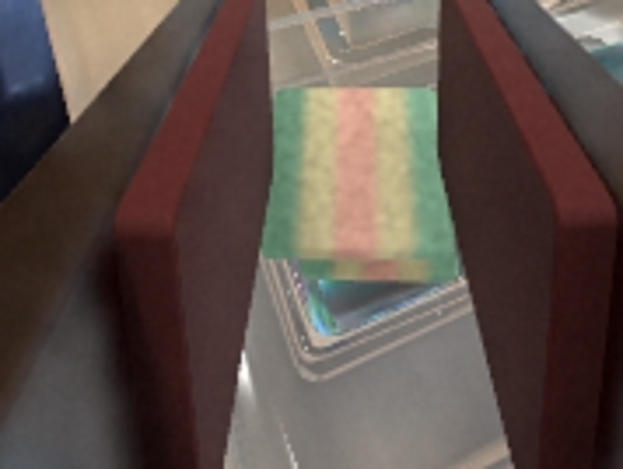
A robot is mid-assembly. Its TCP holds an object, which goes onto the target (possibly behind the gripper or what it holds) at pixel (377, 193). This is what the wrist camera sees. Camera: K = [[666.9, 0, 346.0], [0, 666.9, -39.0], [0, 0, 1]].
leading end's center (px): (355, 172)
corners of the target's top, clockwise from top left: (304, 118), (444, 123), (461, 278), (299, 275)
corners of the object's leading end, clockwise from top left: (276, 99), (434, 99), (453, 262), (259, 261)
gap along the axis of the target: 14 mm
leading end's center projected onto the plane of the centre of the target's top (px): (343, 213)
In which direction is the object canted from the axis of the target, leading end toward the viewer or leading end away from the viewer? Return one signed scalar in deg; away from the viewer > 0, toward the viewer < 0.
-7
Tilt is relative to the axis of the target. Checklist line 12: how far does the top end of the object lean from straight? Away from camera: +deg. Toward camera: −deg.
7°
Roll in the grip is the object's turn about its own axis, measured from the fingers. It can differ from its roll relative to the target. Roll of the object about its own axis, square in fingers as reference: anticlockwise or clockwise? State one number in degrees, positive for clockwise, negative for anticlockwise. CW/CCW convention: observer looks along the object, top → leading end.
1
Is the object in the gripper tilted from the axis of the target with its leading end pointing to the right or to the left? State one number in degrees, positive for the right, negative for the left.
9
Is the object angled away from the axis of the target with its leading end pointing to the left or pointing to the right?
right
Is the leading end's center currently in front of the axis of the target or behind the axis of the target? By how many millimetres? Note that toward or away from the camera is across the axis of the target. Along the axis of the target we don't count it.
in front, 4 mm
